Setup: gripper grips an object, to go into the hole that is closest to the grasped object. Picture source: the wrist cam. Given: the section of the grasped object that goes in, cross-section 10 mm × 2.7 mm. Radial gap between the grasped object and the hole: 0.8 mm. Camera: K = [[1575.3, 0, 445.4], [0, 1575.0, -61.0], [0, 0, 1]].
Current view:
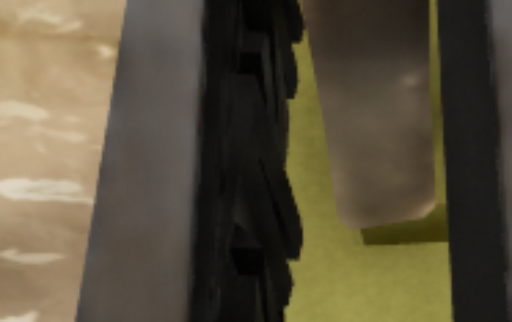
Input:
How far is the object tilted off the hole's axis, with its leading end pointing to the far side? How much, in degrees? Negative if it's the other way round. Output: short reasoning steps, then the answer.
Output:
Leading end at (386, 214)
30 mm back along its center line: (370, 48)
If it were straight, that would be at (354, 85)
The difference has a component of 33.2 px to the far side
At about 10.39 px/mm, that's 33.2 / 10.39 = 3.2 mm
Its rear end leans asin(3.2 / 30) = 6° that way, so its leading end points to the near side
Answer: -6

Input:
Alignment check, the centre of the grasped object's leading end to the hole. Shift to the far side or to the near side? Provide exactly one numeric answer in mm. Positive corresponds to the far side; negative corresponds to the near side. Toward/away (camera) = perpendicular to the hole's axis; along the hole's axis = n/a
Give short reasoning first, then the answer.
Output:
Leading end at (386, 214), hole at (409, 224)
Gap along the axis ≈ 1.5 mm
Pushed straight in, it lands at (388, 220)
Its miss has a component of 9.1 px to the far side
Scale that way ≈ 9.24 px/mm
Offset = 9.1 / 9.24 = 1.0 mm
Answer: -1.0

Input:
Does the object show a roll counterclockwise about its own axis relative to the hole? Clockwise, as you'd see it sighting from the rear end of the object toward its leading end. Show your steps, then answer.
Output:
Across its leading end, its midline runs from (342, 222) to (430, 207)
Matched to the hole, that would run from (341, 216) to (431, 213)
So it's rolled about 9° counterclockwise
Answer: Yes

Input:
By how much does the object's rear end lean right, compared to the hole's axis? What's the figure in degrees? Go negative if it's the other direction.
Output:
+4
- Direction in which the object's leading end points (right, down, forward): [0.02, 0.62, 0.79]
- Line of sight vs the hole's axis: 21 deg
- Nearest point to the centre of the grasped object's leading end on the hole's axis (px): (408, 218)
